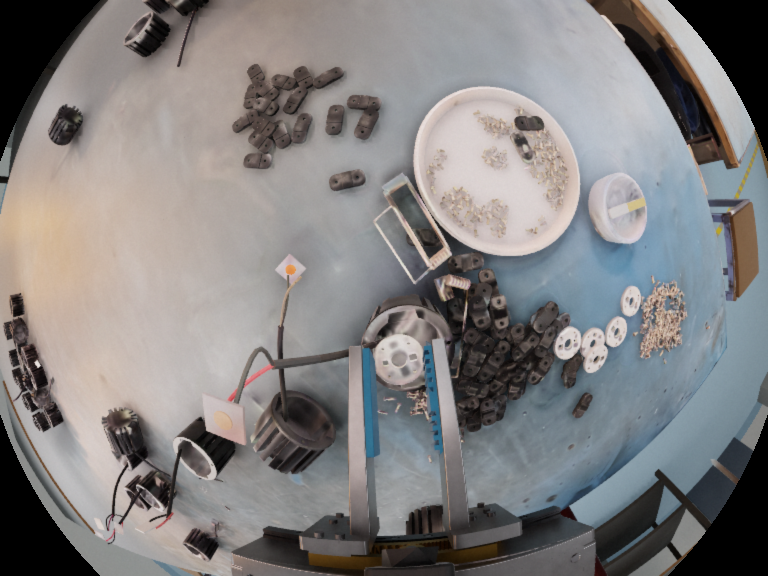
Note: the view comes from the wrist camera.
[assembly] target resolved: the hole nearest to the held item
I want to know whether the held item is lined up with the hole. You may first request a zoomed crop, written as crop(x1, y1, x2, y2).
crop(320, 300, 470, 450)
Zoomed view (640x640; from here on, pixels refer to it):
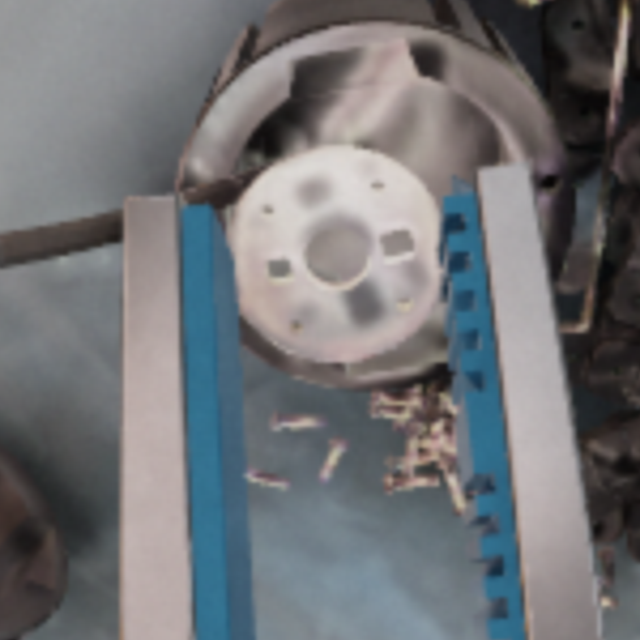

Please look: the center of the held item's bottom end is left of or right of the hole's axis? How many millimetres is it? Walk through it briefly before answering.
Leading end at [336, 253], hole at [375, 217]
Gap along the axis ≈ 10.9 mm
Pushed straight in, it lands at [337, 220]
Its miss has a component of 38.9 px left
Scale that way ≈ 8.01 px/mm
Offset = 38.9 / 8.01 = 4.9 mm
=> 4.9 mm left

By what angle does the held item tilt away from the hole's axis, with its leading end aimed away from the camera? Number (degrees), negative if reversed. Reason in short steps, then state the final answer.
If it were straight, the held item would be seen about 22° from end-on
It's seen about 16° from end-on
Its rear end leans 22 - 16 = 6° towards the camera, so its leading end points away from the camera
=> +6

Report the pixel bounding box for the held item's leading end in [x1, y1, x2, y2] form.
[226, 146, 445, 355]

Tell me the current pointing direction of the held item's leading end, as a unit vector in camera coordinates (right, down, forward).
[0.05, -0.02, 1.00]

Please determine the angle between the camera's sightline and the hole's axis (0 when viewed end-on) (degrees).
21
